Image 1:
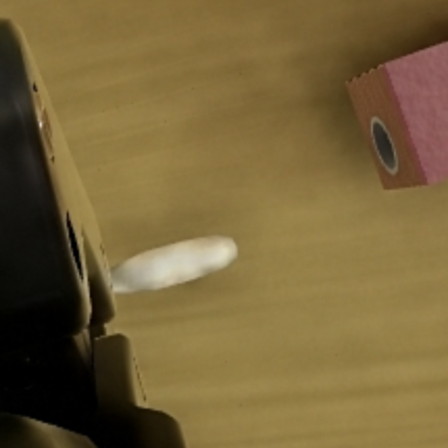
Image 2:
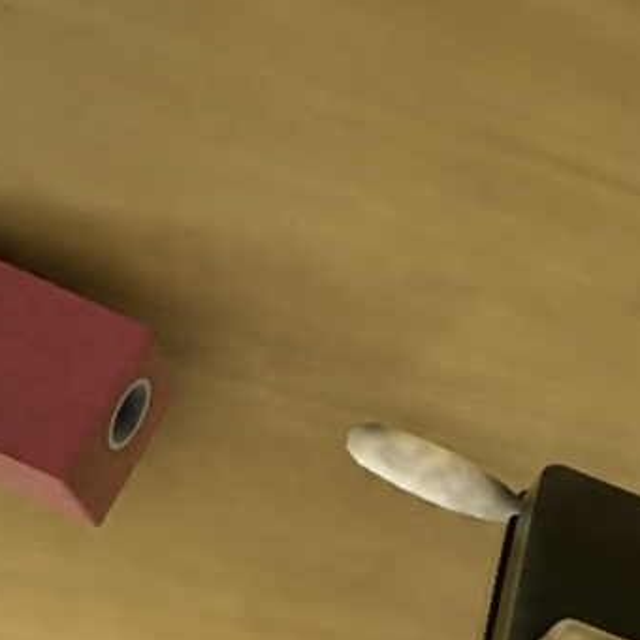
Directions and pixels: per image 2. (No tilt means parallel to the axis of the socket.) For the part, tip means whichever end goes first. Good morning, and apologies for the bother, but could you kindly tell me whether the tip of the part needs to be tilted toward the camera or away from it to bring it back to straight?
Away
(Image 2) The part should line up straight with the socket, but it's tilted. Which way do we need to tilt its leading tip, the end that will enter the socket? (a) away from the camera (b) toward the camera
a
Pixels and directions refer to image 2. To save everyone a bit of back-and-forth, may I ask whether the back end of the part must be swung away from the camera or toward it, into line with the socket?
Toward
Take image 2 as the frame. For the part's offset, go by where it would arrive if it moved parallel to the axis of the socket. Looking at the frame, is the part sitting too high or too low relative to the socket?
Too high
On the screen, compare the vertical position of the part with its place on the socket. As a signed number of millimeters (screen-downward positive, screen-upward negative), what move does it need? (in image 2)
+8.4 mm
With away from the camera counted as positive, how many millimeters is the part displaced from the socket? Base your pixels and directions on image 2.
-5.0 mm
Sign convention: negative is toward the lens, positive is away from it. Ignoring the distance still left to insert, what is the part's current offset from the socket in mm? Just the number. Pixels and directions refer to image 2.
-5.0
